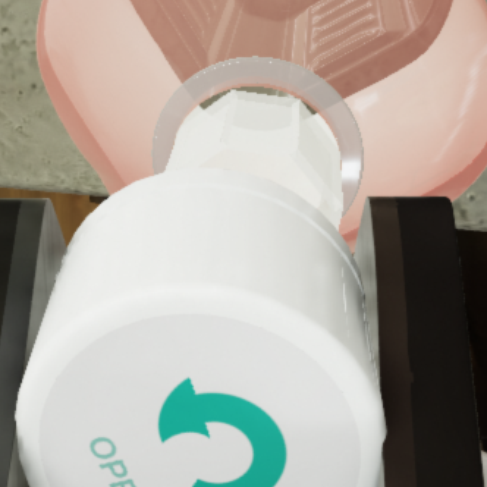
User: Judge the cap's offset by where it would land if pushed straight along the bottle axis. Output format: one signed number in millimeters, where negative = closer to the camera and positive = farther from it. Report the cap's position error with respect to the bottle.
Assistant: -6.4
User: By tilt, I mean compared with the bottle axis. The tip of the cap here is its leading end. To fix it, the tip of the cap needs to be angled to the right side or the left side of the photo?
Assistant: It needs to be angled to the right side.
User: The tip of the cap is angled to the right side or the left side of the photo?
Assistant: It is angled to the left side.
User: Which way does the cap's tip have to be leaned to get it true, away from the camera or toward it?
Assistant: Toward
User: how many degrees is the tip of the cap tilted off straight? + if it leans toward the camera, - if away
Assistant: -2°
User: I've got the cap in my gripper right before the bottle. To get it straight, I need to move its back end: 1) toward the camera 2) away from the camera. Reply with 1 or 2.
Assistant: 2
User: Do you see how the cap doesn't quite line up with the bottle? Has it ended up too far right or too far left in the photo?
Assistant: It's ended up too far left.
